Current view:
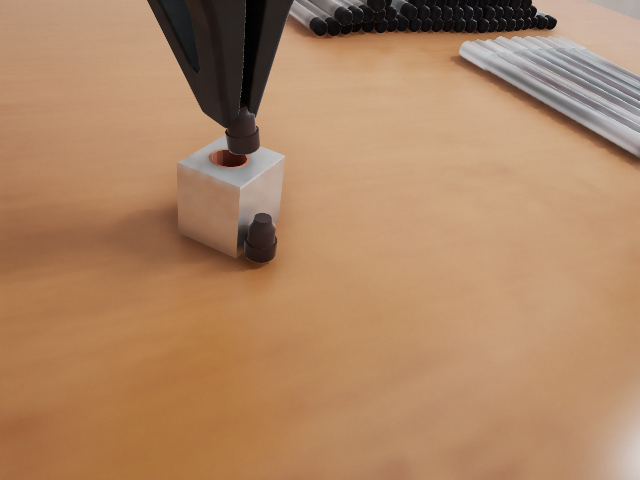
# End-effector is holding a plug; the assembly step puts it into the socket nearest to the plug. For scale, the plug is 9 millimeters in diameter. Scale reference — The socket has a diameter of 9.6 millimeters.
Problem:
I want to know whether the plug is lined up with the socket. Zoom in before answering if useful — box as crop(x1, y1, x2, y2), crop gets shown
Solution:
crop(180, 80, 310, 210)
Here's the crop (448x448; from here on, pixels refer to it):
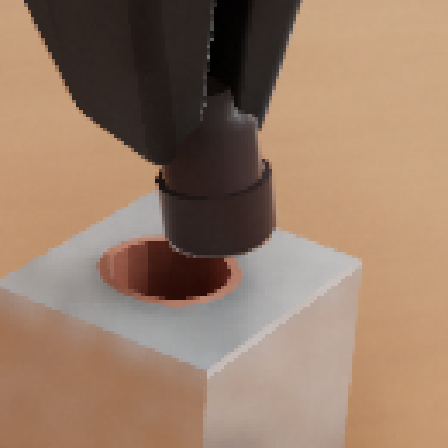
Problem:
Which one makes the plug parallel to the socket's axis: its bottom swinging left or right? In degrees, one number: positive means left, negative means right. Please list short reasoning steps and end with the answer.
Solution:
Bottom at [222, 237]
10 mm back along its center line: [206, 121]
If it were straight, that would be at [229, 121]
The difference has a component of 22.5 px left
At about 13.16 px/mm, that's 22.5 / 13.16 = 1.7 mm
Its top leans asin(1.7 / 10) = 10° that way, so its bottom points right
So: 10
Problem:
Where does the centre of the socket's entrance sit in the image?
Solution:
[170, 269]
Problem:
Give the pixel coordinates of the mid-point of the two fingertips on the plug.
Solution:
[170, 132]
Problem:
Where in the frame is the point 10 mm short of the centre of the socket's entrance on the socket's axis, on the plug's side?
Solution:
[174, 155]
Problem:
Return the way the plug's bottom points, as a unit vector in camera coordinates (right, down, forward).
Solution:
[0.04, 0.79, 0.61]
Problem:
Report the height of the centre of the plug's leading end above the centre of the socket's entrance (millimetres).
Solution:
3.3 mm
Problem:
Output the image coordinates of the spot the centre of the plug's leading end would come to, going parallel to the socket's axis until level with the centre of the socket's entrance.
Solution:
[220, 274]
